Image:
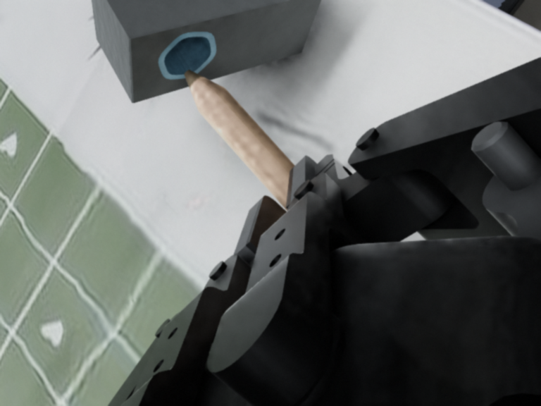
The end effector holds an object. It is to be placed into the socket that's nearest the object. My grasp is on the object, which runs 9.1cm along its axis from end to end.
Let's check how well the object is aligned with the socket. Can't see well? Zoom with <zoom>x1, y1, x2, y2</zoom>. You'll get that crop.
<zoom>170, 30, 330, 190</zoom>
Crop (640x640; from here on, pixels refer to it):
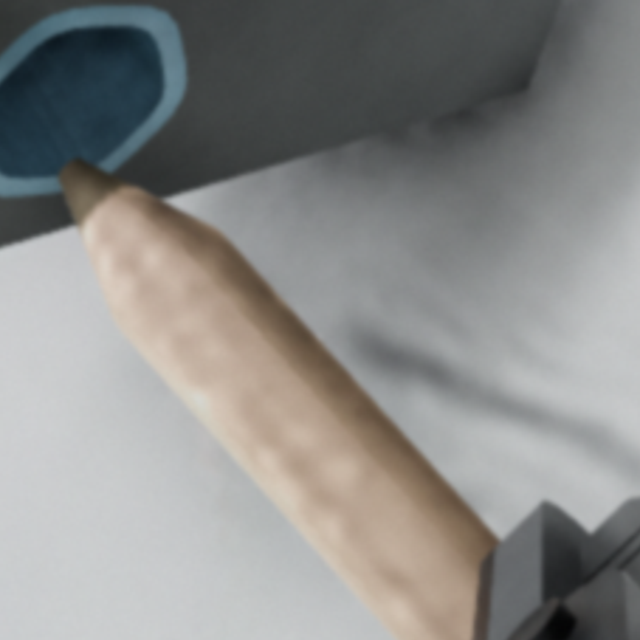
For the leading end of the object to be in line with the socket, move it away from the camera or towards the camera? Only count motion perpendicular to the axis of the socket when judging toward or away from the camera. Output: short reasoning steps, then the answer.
Leading end at (70, 169), socket at (73, 104)
Gap along the axis ≈ 3.2 mm
Pushed straight in, it lands at (53, 141)
Its miss has a component of 20.5 px away from the camera
Scale that way ≈ 7.52 px/mm
Offset = 20.5 / 7.52 = 2.7 mm
=> towards
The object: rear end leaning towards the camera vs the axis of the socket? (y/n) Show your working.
If it were straight, the object would be seen about 55° from end-on
It's seen about 67° from end-on
Its rear end leans 67 - 55 = 12° away from the camera, so its leading end points towards the camera
=> no
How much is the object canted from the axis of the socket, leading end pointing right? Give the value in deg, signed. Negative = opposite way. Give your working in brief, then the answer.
Leading end at (70, 169)
30 mm back along its center line: (305, 431)
If it were straight, that would be at (241, 445)
The difference has a component of 62.5 px right
At about 12.38 px/mm, that's 62.5 / 12.38 = 5.0 mm
Its rear end leans asin(5.0 / 30) = 10° that way, so its leading end points left
=> -10
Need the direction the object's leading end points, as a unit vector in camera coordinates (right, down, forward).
[-0.66, -0.74, 0.09]
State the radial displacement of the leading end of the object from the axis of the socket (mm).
4.1 mm
